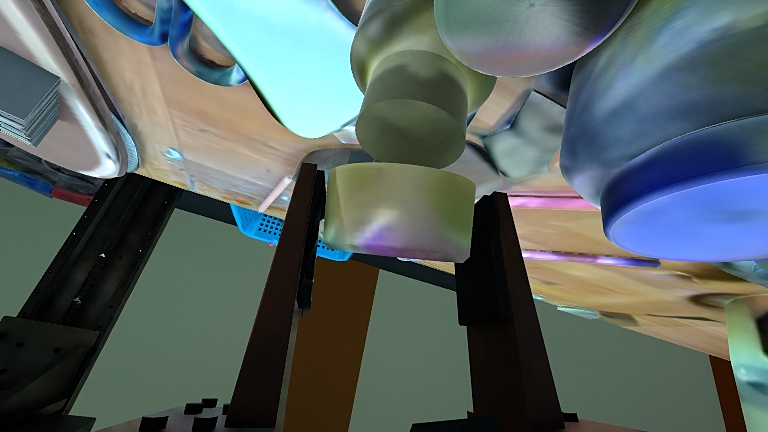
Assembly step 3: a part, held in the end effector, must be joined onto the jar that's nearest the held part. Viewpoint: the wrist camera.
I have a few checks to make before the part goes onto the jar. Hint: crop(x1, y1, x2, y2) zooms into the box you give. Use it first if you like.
crop(280, 40, 540, 300)
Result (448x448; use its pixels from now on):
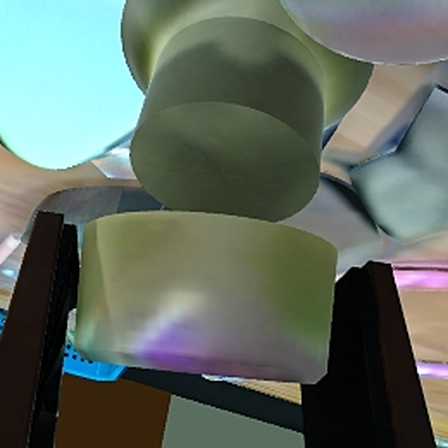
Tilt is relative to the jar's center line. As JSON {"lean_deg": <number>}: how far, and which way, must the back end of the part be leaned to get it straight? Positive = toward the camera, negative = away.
{"lean_deg": 18}
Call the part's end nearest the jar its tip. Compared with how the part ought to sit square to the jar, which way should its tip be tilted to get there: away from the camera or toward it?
Away from the camera
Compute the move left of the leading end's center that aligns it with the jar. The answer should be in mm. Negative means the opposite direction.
0
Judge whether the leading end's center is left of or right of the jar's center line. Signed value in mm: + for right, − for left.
0
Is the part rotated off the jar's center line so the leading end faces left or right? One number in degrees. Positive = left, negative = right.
+5
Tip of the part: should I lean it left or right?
Right.
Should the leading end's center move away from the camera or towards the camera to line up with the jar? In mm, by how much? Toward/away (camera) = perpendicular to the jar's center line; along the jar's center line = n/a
0 mm
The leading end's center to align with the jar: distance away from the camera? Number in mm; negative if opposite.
0
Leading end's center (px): (208, 248)
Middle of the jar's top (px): (223, 174)
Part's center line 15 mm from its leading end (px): (200, 328)
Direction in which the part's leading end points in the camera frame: [0.10, -0.99, 0.10]
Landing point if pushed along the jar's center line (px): (222, 174)
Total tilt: 19°
